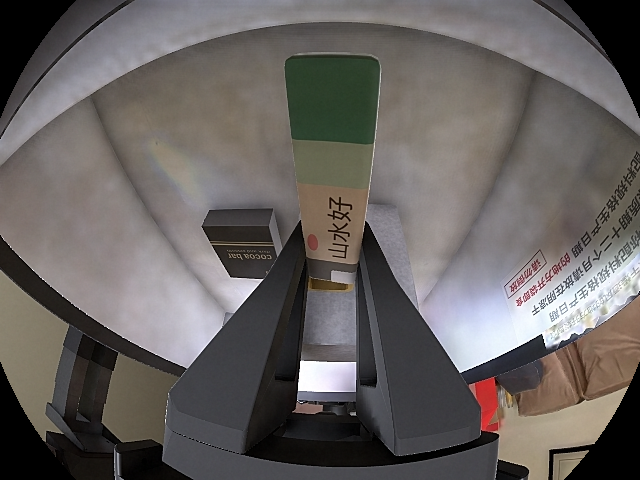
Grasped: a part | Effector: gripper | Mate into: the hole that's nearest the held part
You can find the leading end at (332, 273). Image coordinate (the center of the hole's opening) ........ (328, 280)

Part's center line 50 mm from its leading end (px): (334, 176)
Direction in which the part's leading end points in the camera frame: [0.03, 0.65, 0.76]
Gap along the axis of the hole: 17.0 mm
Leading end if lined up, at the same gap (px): (329, 261)
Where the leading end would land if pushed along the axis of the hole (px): (332, 291)

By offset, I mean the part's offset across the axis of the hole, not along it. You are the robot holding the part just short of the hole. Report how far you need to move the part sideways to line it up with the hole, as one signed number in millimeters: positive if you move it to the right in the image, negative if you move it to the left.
-1.8 mm

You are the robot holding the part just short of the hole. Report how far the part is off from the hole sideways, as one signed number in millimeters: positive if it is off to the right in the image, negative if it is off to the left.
+1.8 mm

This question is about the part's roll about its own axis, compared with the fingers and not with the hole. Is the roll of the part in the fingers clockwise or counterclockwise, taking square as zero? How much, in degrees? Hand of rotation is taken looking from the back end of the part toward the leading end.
Clockwise, 8 degrees

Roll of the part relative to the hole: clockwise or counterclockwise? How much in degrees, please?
Clockwise, 9 degrees

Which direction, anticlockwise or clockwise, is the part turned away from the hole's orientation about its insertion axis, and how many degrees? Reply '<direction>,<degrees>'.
clockwise,9

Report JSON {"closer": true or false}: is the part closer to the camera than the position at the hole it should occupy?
{"closer": true}

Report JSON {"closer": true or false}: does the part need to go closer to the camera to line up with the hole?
{"closer": false}
